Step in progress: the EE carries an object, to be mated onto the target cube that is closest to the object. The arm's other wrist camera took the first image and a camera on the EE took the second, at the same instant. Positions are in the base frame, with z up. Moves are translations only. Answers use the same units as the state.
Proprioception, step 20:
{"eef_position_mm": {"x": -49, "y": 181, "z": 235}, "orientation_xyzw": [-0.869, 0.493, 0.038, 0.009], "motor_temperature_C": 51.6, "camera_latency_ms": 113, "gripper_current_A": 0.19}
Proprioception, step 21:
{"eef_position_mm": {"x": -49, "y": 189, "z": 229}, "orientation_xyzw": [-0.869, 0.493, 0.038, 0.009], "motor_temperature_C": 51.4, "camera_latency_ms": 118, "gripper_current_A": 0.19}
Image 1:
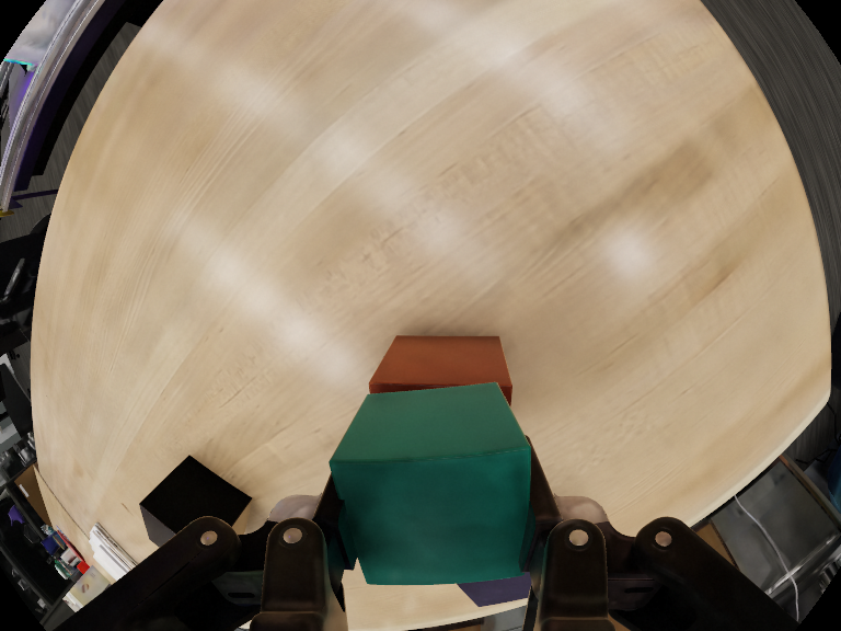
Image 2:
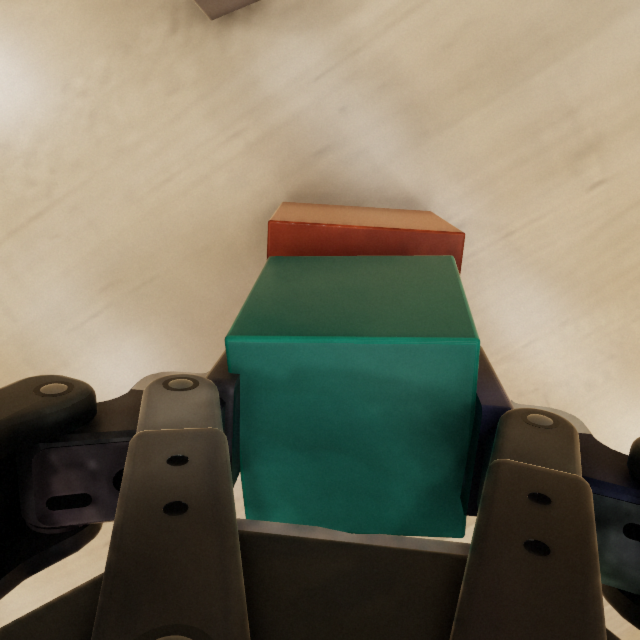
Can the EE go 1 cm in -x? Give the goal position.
{"x": -59, "y": 189, "z": 229}

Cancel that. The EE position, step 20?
{"x": -49, "y": 181, "z": 235}
